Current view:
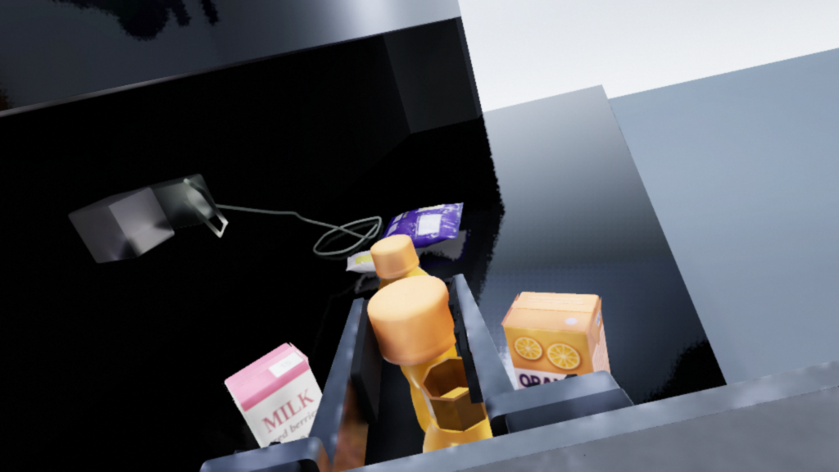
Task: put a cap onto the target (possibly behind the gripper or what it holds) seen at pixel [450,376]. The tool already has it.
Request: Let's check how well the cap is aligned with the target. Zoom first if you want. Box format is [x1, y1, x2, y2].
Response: [340, 250, 510, 420]
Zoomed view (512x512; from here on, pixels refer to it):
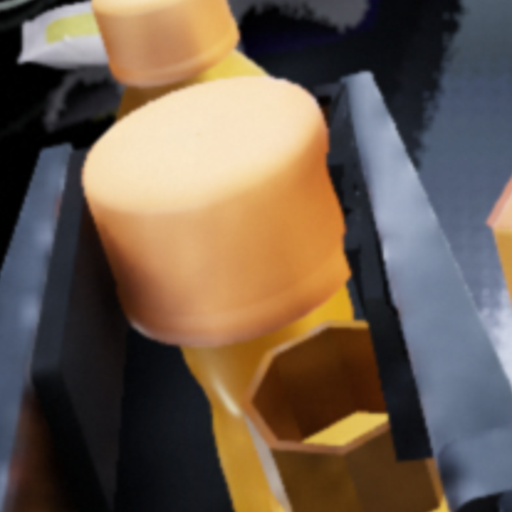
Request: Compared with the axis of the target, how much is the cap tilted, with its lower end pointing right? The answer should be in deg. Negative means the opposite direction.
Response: 0
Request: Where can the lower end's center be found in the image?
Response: [240, 264]
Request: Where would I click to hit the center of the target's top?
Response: [333, 381]
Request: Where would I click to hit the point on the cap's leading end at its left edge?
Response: [121, 304]
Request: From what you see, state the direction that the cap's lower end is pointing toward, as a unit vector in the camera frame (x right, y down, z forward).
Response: [0.27, 0.90, 0.35]
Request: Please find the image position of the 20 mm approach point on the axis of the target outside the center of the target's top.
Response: [294, 257]
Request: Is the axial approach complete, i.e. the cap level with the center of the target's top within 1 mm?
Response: no
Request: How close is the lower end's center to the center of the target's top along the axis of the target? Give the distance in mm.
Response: 21.3 mm
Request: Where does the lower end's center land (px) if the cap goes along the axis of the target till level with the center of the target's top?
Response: [285, 395]
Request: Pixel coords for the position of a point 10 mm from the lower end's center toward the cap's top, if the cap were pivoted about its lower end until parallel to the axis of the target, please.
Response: [218, 198]
